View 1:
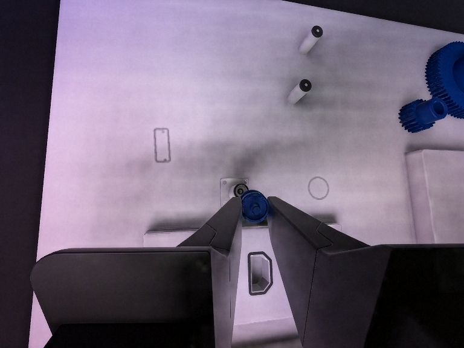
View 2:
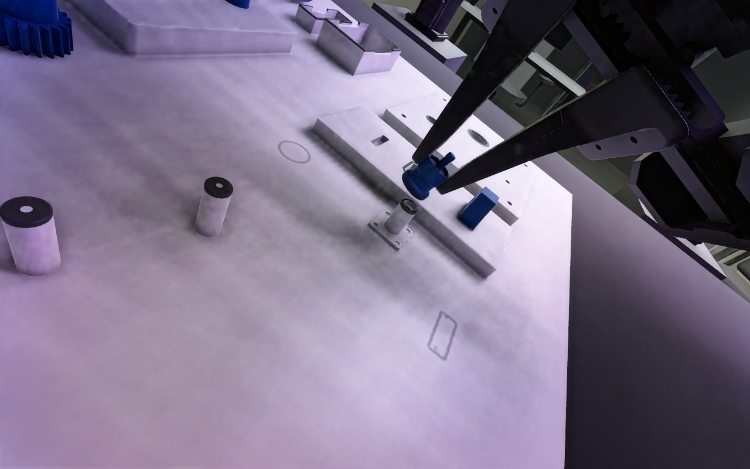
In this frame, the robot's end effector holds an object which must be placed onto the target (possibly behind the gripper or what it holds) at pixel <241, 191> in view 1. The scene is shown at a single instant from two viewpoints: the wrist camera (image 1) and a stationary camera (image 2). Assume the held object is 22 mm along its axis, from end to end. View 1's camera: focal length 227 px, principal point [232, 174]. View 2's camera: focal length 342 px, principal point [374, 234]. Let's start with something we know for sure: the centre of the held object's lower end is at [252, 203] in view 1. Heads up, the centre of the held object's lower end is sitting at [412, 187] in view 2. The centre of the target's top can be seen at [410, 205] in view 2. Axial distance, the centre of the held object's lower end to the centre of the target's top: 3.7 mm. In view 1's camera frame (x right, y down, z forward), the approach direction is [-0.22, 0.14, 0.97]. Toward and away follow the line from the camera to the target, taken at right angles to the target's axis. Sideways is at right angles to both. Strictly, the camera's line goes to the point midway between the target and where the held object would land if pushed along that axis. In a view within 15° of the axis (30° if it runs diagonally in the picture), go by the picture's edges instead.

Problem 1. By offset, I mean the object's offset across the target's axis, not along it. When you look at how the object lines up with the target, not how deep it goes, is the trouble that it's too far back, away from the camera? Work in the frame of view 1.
Yes
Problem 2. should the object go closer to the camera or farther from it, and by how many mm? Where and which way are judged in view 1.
closer to the camera, 3.6 mm
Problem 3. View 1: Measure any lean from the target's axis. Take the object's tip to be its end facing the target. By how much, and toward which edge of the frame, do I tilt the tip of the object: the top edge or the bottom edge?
6° toward the bottom edge
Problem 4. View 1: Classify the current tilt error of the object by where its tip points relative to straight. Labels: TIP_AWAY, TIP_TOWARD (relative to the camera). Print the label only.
TIP_AWAY
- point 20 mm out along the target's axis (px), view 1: [253, 188]
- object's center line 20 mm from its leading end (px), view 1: [256, 209]
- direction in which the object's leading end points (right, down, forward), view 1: [0.00, 0.00, 1.00]
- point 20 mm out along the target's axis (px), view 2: [437, 170]
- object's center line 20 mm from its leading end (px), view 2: [449, 157]
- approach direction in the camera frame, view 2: [-0.47, 0.63, 0.62]
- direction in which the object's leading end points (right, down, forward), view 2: [-0.68, 0.52, 0.51]
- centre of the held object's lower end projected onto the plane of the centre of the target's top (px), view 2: [408, 193]
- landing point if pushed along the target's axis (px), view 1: [250, 203]
